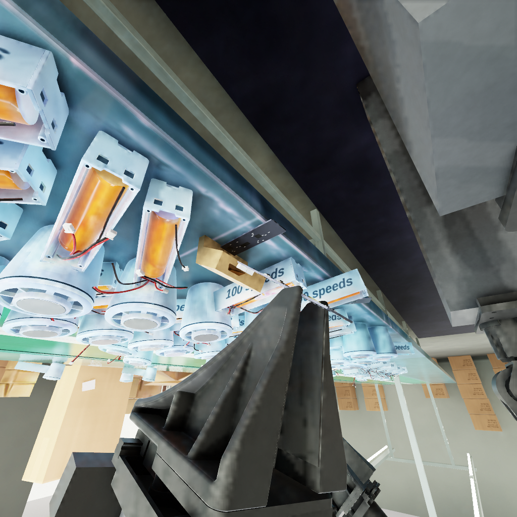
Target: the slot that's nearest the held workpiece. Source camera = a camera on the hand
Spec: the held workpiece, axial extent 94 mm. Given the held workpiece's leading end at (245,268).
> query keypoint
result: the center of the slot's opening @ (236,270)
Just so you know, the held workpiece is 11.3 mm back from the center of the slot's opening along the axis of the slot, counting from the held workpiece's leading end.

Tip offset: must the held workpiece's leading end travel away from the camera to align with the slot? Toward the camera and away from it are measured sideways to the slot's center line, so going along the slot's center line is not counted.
yes

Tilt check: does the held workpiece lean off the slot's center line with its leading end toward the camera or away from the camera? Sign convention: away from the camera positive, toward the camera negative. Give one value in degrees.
+17

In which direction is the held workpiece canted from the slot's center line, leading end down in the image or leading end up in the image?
up

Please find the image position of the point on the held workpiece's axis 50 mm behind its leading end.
(282,288)

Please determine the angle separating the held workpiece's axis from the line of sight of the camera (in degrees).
30°

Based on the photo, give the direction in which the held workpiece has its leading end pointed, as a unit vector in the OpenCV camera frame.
[-0.49, -0.20, 0.85]

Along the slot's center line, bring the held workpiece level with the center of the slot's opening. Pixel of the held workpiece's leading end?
(236,266)

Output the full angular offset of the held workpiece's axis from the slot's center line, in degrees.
18°
